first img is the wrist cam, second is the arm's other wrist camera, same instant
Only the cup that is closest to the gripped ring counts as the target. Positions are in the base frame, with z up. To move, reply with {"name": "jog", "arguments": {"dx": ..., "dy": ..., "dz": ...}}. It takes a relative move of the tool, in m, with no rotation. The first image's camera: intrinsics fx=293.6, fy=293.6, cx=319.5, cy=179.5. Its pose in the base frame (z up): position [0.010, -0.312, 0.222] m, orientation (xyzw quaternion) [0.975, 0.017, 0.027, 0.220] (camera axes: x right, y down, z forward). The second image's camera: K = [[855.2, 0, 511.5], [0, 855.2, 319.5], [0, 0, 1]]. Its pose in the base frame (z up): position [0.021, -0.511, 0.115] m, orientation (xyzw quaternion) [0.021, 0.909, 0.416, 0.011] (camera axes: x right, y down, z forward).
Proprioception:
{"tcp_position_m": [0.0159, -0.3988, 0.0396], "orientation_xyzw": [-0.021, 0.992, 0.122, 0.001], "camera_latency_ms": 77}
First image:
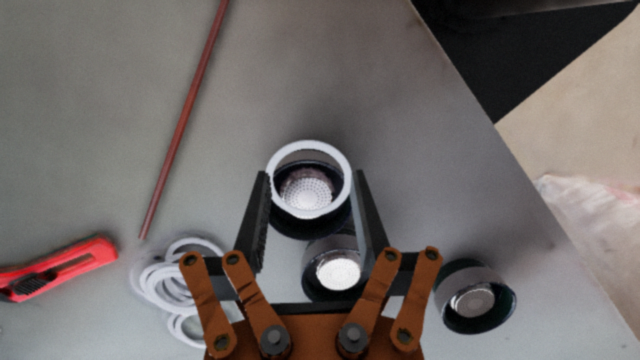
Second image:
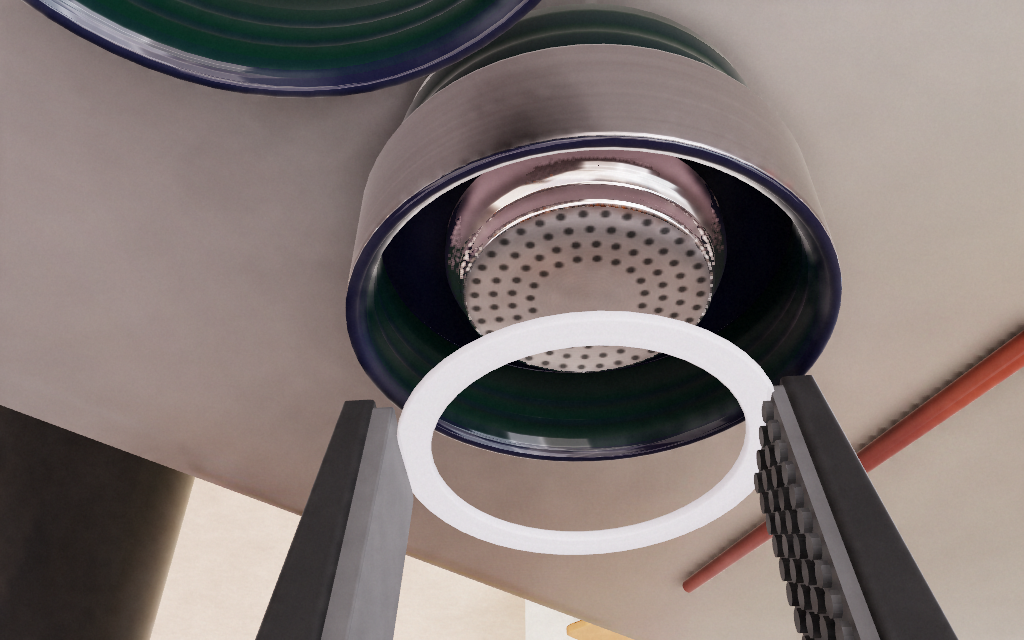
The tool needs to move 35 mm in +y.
{"name": "jog", "arguments": {"dx": 0.0000, "dy": 0.0350, "dz": 0.0000}}
